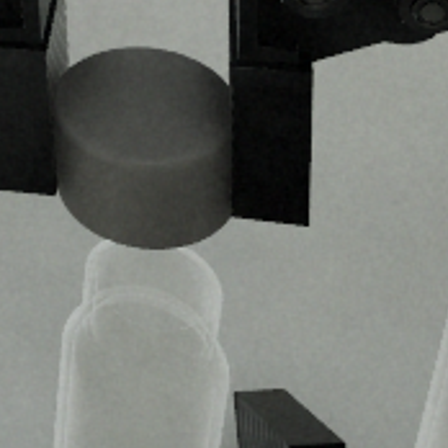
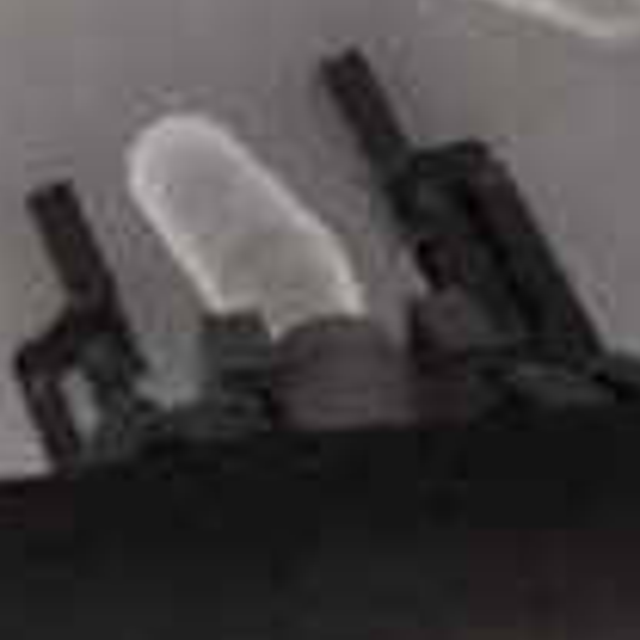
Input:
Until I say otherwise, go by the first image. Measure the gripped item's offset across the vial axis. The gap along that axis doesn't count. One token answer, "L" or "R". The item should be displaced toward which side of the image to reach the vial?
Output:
R

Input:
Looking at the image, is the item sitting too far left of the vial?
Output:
Yes

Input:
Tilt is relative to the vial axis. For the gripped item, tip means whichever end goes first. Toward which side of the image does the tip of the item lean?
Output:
Right

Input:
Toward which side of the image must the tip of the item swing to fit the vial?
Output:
Left

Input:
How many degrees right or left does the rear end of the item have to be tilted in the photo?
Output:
5° right.

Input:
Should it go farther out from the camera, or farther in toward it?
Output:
Farther out from the camera, 3.5 mm.

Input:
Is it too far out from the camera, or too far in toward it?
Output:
Too far in toward the camera, 3.5 mm.

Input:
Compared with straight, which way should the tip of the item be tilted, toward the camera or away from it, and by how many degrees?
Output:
Toward the camera, 3°

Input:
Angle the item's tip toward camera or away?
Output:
toward

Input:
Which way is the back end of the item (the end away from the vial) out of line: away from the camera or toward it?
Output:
Toward it
